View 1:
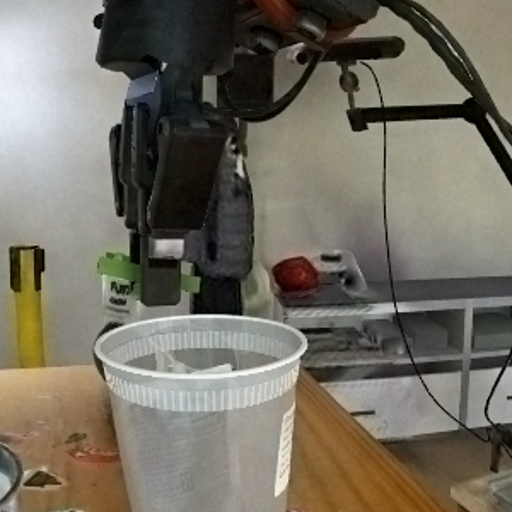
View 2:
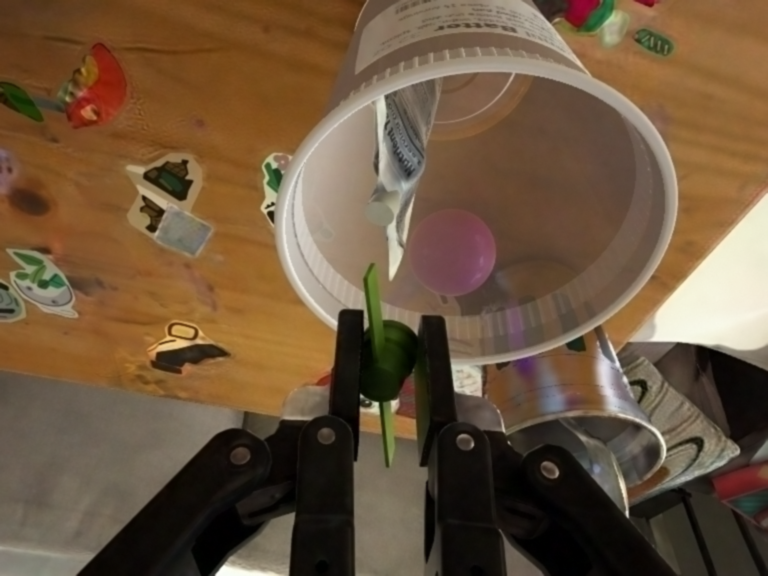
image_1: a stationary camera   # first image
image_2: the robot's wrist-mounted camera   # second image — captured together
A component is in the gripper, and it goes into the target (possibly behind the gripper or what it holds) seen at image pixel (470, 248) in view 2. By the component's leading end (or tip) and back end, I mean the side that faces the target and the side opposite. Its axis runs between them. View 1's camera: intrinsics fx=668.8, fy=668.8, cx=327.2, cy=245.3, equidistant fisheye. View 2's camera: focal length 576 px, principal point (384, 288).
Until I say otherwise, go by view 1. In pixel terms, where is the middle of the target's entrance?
(200, 340)

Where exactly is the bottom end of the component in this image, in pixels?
(146, 300)

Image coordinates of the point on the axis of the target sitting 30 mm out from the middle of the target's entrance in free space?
(199, 285)

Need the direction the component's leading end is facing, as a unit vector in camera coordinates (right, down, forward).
[-0.12, 0.98, -0.16]

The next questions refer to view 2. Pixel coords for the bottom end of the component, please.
(390, 344)

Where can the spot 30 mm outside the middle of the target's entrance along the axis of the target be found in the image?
(480, 324)

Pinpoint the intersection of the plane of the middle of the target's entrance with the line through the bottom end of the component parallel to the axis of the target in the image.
(391, 297)

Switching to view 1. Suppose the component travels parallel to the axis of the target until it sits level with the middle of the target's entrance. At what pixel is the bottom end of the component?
(148, 335)

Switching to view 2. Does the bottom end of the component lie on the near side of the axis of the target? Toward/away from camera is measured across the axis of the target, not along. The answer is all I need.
No

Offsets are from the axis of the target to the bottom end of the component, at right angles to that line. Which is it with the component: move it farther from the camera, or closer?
Move it closer to the camera, 19.3 mm.

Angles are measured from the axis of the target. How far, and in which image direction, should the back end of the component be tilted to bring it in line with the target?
9° to the right

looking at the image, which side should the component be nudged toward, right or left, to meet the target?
right

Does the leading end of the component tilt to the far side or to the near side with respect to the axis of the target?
Far side

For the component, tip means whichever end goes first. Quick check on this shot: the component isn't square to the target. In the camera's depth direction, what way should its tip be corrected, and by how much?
Toward the camera, 17°
